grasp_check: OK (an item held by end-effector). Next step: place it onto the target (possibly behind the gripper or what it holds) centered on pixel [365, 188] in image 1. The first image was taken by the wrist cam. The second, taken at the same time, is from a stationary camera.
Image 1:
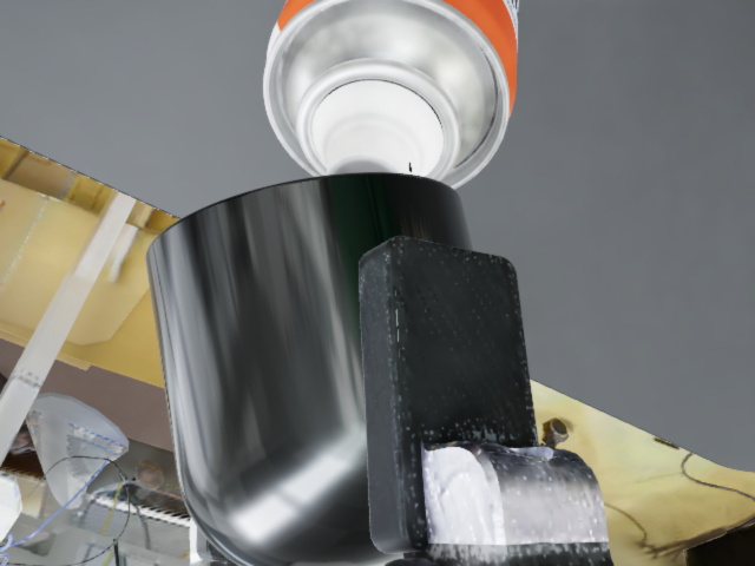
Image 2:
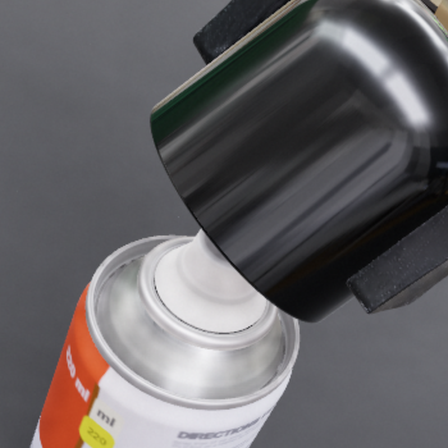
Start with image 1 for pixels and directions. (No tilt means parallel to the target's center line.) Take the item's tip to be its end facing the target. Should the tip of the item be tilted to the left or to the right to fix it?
The tip should be tilted to the right.

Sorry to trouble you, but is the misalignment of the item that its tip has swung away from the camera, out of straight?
No

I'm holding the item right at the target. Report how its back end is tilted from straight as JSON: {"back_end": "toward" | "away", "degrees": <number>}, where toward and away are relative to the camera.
{"back_end": "away", "degrees": 24}

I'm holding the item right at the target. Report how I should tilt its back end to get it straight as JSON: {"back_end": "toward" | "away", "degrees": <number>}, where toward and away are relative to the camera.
{"back_end": "toward", "degrees": 24}

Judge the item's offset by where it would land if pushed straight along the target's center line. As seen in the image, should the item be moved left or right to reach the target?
Right

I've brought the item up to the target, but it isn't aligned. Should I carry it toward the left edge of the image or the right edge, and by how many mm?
The right edge, 7.3 mm
